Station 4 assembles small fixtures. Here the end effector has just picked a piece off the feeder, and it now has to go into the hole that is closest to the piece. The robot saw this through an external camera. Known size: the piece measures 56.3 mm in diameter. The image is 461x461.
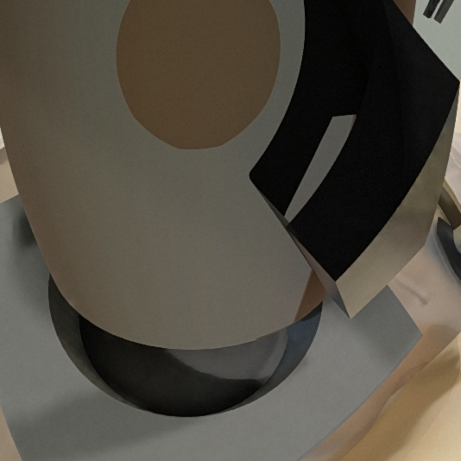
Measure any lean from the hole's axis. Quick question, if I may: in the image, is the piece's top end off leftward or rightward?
It is off 6° leftward.
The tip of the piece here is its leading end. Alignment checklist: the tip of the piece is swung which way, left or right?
right
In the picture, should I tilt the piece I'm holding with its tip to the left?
Yes
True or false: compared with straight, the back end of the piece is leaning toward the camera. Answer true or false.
false
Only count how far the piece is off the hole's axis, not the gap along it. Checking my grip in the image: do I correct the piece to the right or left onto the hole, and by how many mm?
Left, 1.0 mm
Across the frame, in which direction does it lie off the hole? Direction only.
right
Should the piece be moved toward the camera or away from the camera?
toward the camera
